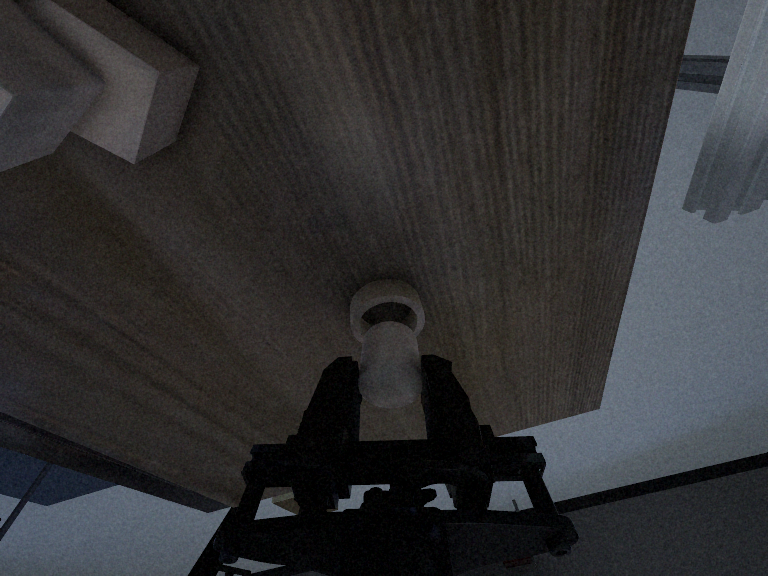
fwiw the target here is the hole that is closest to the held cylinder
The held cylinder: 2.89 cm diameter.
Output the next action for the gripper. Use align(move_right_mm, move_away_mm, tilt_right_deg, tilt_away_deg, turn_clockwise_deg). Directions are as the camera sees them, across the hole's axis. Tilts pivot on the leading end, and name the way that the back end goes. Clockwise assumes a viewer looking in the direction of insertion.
align(1.0, -4.5, 5, 13, 0)
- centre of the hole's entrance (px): [388, 324]
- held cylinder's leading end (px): [389, 343]
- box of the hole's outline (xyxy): [359, 302, 417, 344]
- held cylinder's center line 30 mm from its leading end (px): [390, 385]
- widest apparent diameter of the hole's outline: 58 px
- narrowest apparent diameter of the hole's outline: 41 px
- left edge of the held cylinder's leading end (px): [363, 347]
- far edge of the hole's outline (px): [391, 343]
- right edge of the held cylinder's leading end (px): [417, 340]
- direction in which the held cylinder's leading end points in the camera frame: [0.01, -0.45, 0.89]
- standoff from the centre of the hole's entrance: 9.7 mm
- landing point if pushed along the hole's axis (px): [387, 330]
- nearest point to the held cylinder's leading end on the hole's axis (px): [390, 338]
